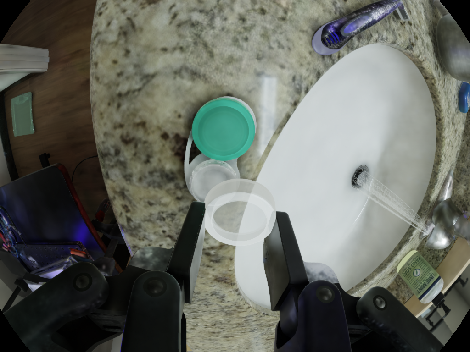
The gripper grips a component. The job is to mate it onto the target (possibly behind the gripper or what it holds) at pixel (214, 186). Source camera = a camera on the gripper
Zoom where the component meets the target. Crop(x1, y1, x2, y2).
crop(130, 110, 280, 260)
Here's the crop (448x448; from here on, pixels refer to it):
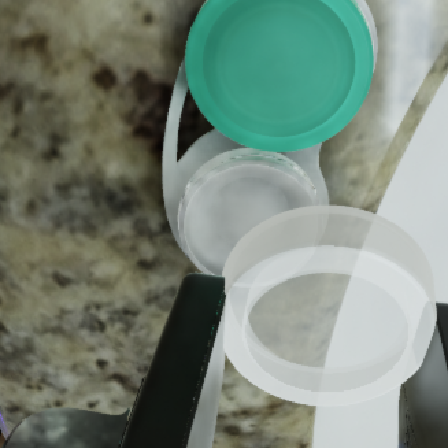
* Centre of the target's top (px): [251, 227]
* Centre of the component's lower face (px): [327, 297]
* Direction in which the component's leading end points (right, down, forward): [0.03, -0.47, 0.88]
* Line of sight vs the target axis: 28°
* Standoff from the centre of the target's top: 24 mm
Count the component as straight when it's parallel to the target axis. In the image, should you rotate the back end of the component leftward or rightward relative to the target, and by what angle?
Rightward, 10°
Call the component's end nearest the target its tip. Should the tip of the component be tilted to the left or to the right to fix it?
The tip should be tilted to the left.
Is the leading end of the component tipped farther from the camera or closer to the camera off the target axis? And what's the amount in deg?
2° closer
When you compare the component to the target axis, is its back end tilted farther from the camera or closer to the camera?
Farther
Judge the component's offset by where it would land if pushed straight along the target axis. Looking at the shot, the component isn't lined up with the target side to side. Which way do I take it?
Left
